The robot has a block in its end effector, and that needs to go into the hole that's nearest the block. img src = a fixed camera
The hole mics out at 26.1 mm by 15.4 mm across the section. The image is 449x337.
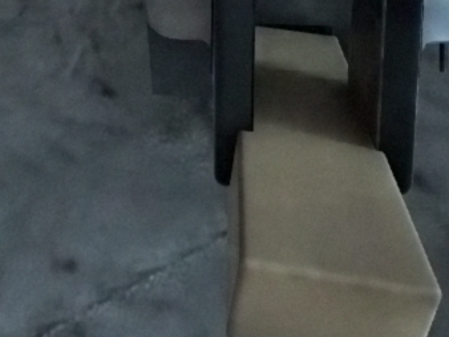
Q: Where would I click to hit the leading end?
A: (281, 54)
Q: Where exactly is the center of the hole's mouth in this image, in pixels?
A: (279, 51)
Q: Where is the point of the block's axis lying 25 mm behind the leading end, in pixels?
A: (291, 107)
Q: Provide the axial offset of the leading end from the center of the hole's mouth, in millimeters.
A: 1.7
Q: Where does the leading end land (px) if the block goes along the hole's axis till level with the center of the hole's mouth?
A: (281, 51)
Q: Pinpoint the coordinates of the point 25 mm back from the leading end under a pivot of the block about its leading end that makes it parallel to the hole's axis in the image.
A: (278, 105)
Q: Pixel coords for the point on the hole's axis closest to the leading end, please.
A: (278, 54)
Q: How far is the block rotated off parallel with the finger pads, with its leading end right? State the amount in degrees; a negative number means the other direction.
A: 0.3
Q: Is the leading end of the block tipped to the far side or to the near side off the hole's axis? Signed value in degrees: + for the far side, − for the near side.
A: -0.8
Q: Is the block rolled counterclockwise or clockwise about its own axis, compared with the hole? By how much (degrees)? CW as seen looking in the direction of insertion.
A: 9.2 deg clockwise
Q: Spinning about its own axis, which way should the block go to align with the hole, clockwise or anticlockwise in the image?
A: It should go anticlockwise.
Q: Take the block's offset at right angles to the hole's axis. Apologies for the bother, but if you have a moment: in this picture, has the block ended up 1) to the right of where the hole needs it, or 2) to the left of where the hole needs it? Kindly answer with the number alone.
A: 1
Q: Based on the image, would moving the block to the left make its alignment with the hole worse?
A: No
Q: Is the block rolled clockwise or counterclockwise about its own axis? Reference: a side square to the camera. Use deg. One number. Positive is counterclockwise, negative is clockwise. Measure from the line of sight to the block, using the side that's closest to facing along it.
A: -18.6
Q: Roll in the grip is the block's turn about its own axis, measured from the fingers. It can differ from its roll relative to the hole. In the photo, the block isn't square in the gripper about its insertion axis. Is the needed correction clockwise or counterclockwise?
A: Counterclockwise
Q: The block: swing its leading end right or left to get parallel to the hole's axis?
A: right
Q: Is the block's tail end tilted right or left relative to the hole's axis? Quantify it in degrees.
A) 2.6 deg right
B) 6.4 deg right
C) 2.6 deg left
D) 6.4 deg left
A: B
